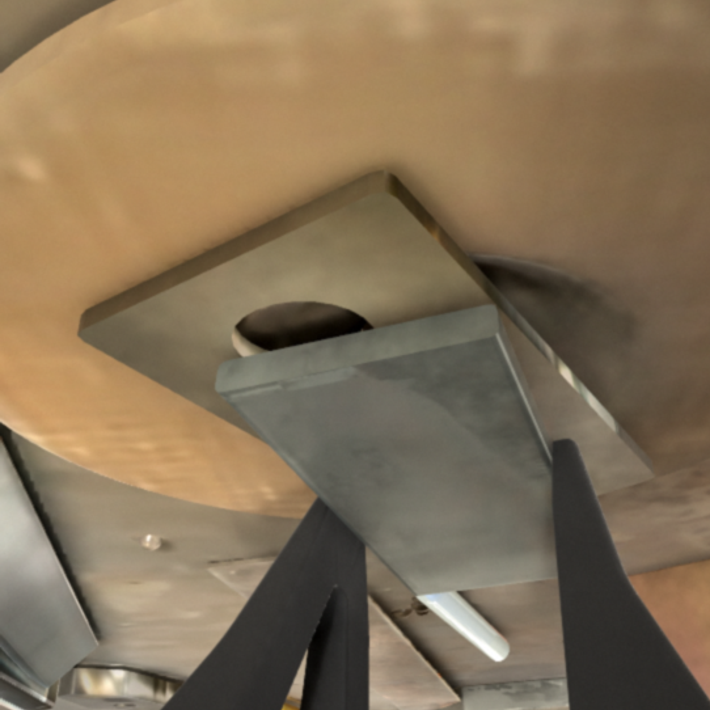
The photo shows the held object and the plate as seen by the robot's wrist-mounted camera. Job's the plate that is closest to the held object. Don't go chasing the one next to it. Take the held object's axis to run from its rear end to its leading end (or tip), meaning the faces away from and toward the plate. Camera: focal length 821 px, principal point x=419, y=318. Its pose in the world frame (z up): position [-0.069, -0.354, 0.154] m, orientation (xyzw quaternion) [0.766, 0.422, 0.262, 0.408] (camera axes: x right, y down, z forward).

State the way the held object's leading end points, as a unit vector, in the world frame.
[0.11, -0.02, -0.99]
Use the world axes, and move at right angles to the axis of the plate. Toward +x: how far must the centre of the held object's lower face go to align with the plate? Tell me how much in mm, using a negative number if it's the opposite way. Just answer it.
-4.0
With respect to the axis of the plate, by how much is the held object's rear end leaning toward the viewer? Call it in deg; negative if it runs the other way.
6
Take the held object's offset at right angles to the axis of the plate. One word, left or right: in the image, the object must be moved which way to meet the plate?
left
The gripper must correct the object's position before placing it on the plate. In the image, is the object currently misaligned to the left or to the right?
To the right
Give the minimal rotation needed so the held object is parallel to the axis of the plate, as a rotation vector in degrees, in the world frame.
[1, 6, 0]
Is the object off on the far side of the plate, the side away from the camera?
Yes
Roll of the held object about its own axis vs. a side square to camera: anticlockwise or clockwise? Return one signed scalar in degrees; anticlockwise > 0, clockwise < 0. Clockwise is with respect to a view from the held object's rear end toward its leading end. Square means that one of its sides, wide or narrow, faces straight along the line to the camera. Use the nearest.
16
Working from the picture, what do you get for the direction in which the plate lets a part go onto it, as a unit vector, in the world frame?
[0.00, 0.00, -1.00]
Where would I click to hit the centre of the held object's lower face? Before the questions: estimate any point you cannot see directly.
x=443, y=472
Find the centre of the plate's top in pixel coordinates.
x=426, y=431
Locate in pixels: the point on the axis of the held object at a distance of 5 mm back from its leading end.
x=444, y=500
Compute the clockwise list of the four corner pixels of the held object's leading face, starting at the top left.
x=218, y=362, x=496, y=302, x=596, y=547, x=411, y=572
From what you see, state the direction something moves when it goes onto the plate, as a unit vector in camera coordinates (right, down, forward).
[-0.06, -0.85, 0.53]
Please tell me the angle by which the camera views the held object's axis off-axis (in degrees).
63 deg
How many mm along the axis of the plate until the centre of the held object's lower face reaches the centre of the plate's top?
5.9 mm
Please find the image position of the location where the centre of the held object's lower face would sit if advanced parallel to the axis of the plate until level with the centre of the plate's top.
x=440, y=439
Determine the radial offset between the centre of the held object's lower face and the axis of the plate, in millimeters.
4.1 mm
